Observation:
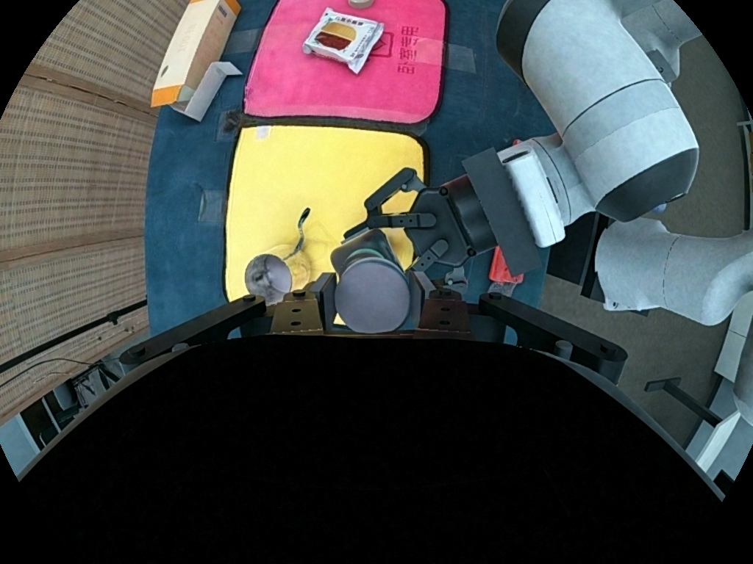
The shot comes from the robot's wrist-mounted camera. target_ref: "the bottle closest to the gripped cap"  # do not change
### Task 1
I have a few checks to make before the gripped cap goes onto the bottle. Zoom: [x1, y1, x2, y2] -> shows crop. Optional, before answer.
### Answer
[300, 230, 430, 360]
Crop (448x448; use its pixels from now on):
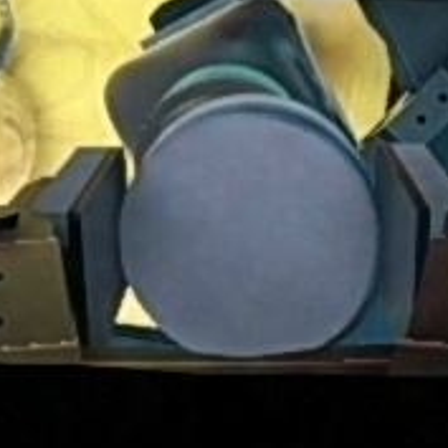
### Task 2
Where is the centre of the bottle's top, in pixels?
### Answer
[216, 187]
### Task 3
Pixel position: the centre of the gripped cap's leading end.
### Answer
[252, 212]
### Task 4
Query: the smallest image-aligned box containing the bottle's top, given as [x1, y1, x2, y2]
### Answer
[135, 105, 299, 266]
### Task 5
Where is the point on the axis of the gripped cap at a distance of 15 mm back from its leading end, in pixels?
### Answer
[251, 234]
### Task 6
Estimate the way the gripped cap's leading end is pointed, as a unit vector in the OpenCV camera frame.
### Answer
[0.00, -0.18, 0.98]
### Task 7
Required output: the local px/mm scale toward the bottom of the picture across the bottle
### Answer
5.1
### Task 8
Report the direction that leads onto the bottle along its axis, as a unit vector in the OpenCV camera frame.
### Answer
[0.01, -0.21, 0.98]
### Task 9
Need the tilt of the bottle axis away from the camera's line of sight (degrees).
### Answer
13
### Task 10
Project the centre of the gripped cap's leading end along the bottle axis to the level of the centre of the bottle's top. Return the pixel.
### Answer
[255, 177]
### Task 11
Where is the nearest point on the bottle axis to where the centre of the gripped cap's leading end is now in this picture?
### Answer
[207, 223]
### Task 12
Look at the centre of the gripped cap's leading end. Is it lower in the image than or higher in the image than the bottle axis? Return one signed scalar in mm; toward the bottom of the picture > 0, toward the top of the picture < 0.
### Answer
-1.8
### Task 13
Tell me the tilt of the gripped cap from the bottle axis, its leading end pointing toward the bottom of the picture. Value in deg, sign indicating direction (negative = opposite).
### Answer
+2
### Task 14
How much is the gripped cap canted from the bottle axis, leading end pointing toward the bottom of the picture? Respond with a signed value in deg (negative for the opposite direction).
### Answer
+2
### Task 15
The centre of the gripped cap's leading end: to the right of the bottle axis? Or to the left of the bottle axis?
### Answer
right
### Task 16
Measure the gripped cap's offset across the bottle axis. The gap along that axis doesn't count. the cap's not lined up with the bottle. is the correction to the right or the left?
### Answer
to the left
